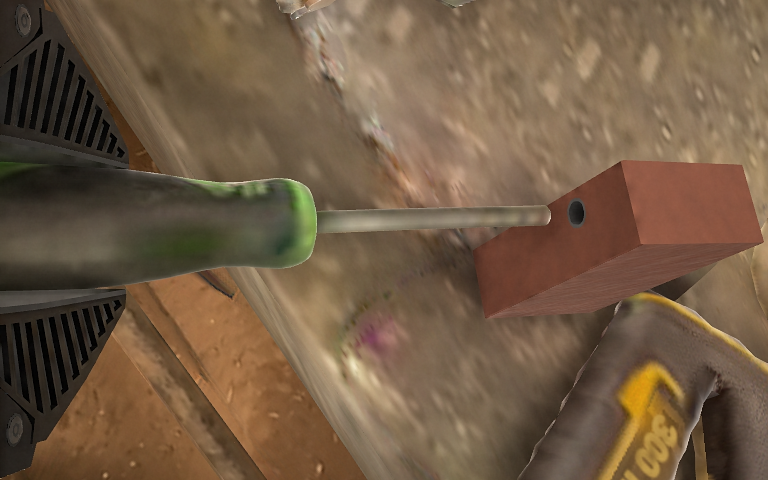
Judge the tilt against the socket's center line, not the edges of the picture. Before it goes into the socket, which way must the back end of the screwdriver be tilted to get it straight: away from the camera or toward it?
The back end must be tilted 4.2° toward the camera.
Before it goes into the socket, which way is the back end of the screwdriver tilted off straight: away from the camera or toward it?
The back end is tilted 4.2° away from the camera.
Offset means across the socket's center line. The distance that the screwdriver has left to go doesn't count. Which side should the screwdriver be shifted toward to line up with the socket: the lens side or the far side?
the lens side
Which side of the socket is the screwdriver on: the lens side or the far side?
the far side
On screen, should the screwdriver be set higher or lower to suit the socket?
higher
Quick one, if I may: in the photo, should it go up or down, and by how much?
Up, 0.7 mm
